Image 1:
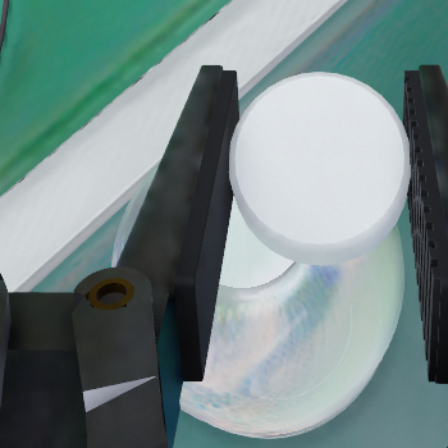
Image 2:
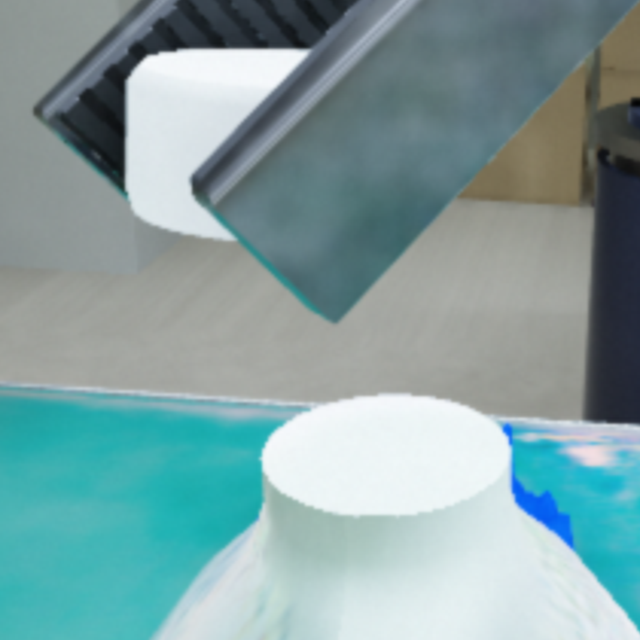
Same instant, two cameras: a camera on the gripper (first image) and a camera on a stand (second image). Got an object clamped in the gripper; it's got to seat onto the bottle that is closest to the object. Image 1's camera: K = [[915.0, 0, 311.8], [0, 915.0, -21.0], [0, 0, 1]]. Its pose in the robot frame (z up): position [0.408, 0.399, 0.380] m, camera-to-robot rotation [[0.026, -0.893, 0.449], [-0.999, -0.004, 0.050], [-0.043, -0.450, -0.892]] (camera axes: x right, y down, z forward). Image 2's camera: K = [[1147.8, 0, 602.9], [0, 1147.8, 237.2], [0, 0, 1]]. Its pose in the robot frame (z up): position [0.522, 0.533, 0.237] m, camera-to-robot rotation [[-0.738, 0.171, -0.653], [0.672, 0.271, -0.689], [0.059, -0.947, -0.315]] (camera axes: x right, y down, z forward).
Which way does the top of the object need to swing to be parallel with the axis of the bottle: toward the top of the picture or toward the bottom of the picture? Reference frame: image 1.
up
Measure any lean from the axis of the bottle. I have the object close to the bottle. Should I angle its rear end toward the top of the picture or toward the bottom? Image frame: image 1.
Top
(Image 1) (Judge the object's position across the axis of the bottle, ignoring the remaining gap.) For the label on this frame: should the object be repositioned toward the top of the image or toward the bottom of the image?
Bottom
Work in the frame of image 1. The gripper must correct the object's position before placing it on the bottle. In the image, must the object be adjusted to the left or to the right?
To the left
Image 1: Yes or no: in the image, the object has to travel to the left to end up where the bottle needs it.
Yes
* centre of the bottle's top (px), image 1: (244, 220)
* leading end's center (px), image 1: (320, 175)
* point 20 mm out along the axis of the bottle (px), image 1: (233, 200)
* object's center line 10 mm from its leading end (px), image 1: (320, 165)
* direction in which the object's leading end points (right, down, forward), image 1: [0.02, 0.41, 0.91]
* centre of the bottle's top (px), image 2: (388, 449)
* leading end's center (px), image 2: (282, 202)
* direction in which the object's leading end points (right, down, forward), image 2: [-0.08, 0.96, 0.27]
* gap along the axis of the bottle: 27.5 mm
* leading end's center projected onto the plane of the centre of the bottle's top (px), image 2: (288, 401)
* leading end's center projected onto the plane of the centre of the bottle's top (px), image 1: (324, 206)
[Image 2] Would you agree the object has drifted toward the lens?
No
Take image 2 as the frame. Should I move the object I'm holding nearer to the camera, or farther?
I should move it nearer.
